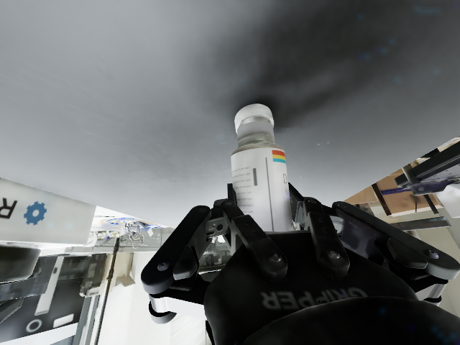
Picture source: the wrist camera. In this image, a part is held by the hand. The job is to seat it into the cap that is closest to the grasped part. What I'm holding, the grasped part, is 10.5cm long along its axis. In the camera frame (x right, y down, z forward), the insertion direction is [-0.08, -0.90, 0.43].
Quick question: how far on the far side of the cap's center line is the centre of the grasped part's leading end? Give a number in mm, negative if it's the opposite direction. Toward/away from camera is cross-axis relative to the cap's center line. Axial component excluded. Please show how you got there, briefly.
Leading end at [254, 129], cap at [254, 128]
Gap along the axis ≈ 7.6 mm
Pushed straight in, it lands at [253, 123]
Its miss has a component of 5.2 px to the near side
Scale that way ≈ 0.64 px/mm
Offset = 5.2 / 0.64 = 8.1 mm
Answer: -8.1
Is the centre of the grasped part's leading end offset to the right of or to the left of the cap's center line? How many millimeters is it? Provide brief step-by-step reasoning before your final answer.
Leading end at [254, 129], cap at [254, 128]
Gap along the axis ≈ 7.6 mm
Pushed straight in, it lands at [253, 123]
Its miss has a component of 0.2 px left
Scale that way ≈ 1.0 px/mm
Offset = 0.2 / 1.0 = 0.2 mm
Answer: left, 0.2 mm
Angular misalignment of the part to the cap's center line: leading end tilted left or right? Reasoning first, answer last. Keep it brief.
Leading end at [254, 129]
50 mm back along its center line: [259, 179]
If it were straight, that would be at [263, 175]
The difference has a component of 4.9 px left
At about 1.14 px/mm, that's 4.9 / 1.14 = 4.3 mm
Its rear end leans asin(4.3 / 50) = 5° that way, so its leading end points right
Answer: right
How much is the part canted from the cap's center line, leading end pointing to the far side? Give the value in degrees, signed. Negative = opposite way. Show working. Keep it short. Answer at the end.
If it were straight, the part would be seen about 52° from end-on
It's seen about 67° from end-on
Its rear end leans 67 - 52 = 15° to the far side, so its leading end points to the near side
Answer: -15
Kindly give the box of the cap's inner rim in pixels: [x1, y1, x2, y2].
[238, 116, 271, 138]
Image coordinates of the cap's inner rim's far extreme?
[256, 138]
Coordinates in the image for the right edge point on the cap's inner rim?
[271, 124]
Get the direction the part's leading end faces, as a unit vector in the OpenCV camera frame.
[-0.06, -0.98, 0.16]
